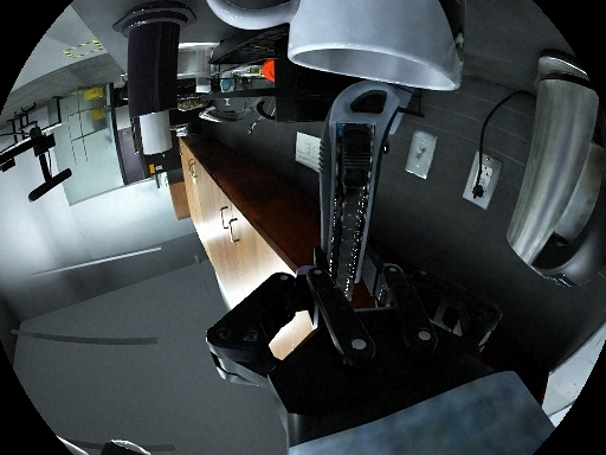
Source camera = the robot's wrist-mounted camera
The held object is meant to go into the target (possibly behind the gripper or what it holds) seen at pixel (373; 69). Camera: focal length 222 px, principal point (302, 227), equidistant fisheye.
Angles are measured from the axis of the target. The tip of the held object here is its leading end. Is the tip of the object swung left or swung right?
It's swung left.
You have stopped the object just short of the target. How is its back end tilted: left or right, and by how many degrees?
Right, 5°
